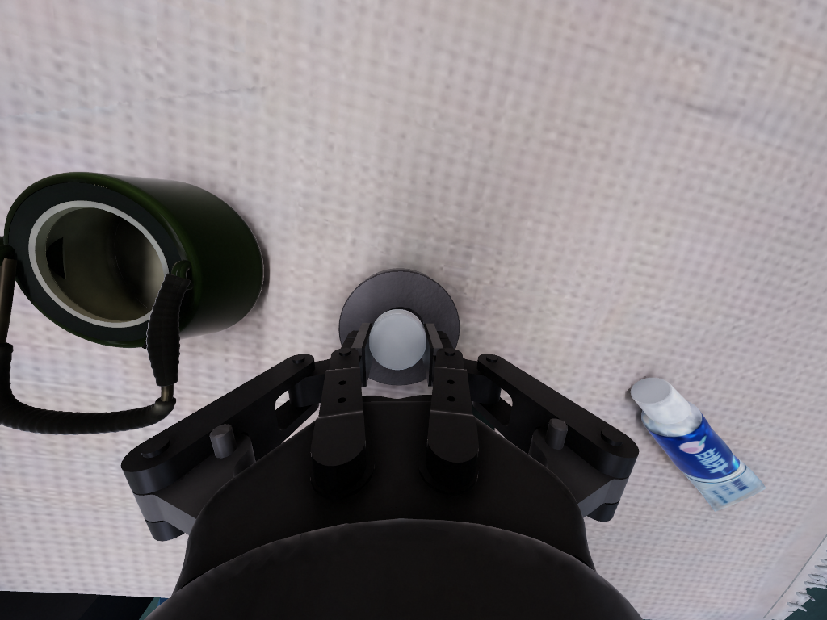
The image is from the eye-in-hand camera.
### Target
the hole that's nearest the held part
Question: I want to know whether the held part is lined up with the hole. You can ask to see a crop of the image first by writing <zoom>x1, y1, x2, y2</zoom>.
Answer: <zoom>320, 290, 440, 410</zoom>
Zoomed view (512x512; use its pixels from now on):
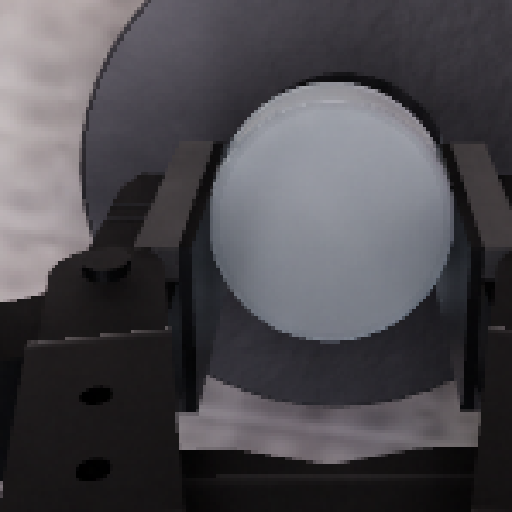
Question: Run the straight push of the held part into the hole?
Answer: No. Tilt the held part's tail end 11° away from the camera, pivoting on its leading end. Shift the held part 2 mm right and 2 mm away from the camera. Then push it straight in.
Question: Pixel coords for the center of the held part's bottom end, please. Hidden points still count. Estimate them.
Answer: (332, 195)
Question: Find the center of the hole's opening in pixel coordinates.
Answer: (342, 177)
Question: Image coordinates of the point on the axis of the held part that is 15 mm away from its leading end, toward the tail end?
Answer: (332, 213)
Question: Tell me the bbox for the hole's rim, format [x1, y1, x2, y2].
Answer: [234, 72, 448, 276]
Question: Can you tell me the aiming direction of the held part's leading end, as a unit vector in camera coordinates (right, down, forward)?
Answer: [-0.06, -0.05, 1.00]
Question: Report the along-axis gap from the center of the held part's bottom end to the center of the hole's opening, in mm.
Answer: 15
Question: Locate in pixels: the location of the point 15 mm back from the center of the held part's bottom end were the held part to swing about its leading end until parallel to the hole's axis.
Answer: (333, 233)
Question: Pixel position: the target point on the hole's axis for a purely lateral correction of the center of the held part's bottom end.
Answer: (344, 208)
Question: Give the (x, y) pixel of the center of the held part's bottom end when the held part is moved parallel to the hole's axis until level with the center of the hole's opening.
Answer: (331, 165)
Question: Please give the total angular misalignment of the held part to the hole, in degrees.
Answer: 11
